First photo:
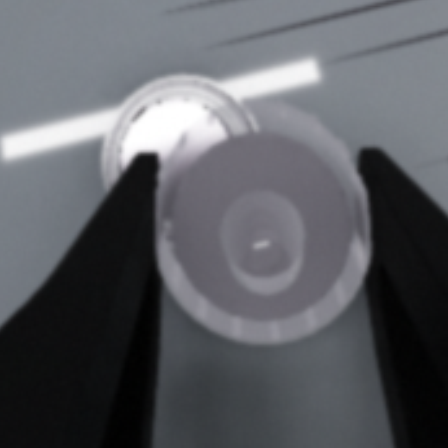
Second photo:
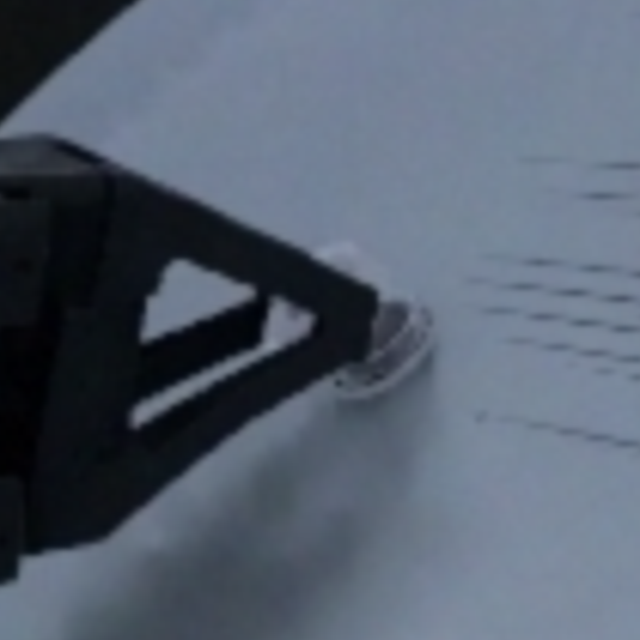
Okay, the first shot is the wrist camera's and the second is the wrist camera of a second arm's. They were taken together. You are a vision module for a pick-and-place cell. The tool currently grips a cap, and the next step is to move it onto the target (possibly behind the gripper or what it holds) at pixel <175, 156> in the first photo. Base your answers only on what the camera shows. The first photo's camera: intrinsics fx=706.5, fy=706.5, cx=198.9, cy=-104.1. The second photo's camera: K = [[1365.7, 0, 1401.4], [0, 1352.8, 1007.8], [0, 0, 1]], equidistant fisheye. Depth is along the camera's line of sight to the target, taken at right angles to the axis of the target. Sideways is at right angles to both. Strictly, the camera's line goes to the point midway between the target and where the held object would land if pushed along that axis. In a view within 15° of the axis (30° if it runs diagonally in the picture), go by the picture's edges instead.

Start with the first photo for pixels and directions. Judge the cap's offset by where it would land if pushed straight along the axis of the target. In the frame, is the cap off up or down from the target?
down
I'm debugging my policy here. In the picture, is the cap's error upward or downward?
Downward
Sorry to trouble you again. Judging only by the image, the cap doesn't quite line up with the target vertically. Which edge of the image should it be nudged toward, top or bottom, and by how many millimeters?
Top, 7.4 mm
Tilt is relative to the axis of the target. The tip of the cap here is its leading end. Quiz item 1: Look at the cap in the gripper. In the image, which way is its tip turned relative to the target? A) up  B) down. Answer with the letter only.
A
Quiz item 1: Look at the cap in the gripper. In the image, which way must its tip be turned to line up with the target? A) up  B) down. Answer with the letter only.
B
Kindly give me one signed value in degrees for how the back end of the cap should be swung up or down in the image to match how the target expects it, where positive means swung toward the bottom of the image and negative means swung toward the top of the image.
-18°
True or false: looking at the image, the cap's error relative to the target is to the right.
True
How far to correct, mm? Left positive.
13.8 mm
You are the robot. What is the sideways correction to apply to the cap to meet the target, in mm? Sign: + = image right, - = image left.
-13.8 mm
